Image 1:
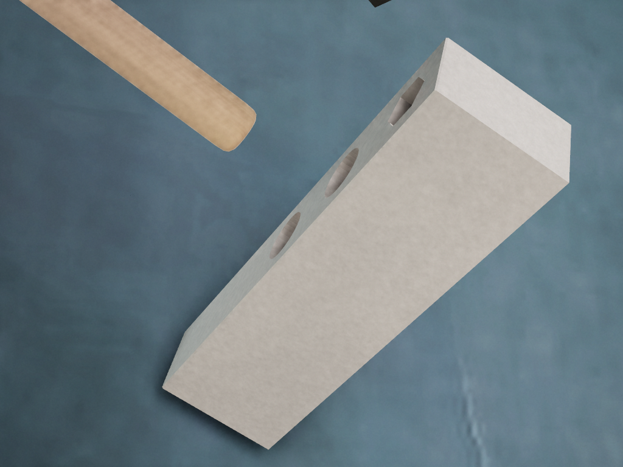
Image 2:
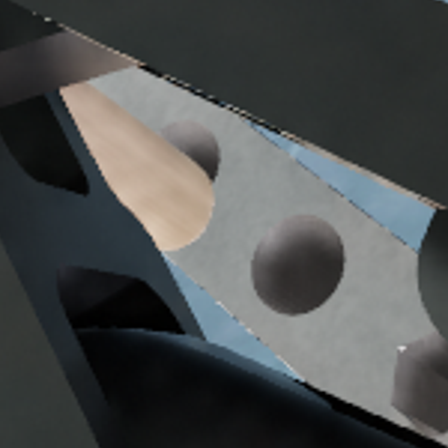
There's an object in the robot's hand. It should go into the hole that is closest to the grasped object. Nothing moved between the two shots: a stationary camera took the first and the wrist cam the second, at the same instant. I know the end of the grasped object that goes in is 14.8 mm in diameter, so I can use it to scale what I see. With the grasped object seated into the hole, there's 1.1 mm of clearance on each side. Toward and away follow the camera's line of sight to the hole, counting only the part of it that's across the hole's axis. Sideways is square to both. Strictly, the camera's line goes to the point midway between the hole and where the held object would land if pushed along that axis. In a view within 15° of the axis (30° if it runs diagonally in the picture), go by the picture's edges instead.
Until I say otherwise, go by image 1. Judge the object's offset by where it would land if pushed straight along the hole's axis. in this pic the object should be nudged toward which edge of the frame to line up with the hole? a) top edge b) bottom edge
a

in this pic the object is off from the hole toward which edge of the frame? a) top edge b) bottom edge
b

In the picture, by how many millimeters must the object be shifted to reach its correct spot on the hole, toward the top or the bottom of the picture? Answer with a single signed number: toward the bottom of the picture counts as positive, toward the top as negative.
-6.1 mm

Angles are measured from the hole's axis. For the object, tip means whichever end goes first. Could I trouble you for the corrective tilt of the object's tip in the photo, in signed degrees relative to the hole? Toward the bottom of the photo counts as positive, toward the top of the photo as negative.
-4°

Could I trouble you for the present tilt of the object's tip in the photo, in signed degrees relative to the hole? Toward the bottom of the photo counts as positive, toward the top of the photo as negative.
+4°

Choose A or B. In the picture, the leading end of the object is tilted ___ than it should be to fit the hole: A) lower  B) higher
A
